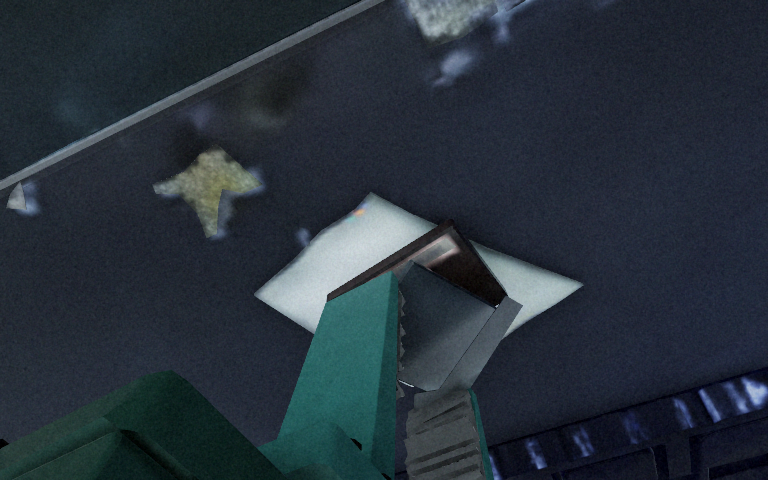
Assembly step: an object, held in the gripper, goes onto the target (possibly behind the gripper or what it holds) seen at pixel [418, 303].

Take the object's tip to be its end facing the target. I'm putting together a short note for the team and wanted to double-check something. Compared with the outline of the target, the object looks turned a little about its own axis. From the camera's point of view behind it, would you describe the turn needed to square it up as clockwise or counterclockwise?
Clockwise
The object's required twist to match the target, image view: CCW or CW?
CW
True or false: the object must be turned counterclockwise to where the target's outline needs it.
False
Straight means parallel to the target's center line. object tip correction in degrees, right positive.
11
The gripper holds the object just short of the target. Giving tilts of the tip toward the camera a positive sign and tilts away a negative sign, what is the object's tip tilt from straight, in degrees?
-13°
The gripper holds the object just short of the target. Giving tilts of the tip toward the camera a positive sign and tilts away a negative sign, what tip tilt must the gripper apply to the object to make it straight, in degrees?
+13°
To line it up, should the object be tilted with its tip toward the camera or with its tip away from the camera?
Tilt it 13° with its tip toward the camera.
